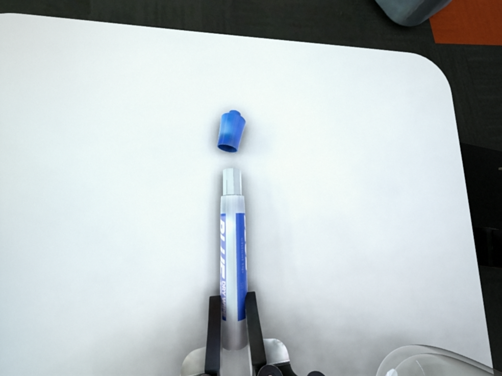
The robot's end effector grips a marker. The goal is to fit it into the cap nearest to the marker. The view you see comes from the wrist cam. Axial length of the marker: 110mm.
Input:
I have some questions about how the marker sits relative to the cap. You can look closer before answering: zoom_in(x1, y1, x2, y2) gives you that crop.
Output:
zoom_in(160, 120, 280, 240)
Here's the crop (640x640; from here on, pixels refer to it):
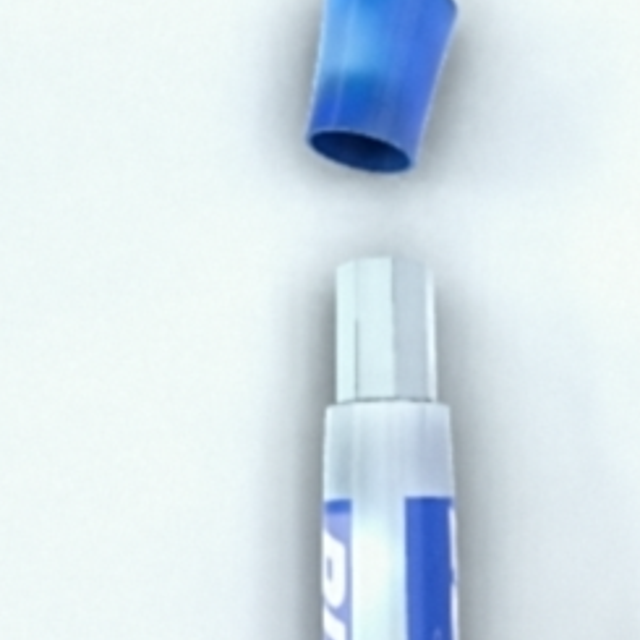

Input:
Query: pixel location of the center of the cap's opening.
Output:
(360, 152)

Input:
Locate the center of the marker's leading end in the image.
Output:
(385, 269)

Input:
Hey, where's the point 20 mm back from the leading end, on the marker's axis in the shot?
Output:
(387, 417)

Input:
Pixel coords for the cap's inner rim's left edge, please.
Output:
(309, 140)

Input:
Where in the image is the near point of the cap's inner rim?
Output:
(363, 133)

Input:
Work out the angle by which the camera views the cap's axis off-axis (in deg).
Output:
70

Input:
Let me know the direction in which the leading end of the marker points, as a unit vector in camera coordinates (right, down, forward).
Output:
[-0.03, -0.99, 0.16]

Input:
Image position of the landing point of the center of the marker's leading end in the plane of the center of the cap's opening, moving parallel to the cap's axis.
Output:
(408, 156)

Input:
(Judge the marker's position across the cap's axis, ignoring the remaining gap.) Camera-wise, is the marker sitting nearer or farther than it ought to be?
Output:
nearer

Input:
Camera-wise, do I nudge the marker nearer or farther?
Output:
farther

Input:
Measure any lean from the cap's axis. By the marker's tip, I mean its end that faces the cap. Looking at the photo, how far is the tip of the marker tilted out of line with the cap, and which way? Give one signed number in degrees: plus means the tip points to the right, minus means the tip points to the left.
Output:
-12°

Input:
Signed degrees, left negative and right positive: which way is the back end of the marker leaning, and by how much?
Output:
+12°

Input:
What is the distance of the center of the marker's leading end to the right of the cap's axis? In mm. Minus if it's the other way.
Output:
6.6

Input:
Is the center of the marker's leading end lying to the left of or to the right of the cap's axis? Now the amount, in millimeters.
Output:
6.6 mm right

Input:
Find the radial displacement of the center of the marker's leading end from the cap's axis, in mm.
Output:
7.2
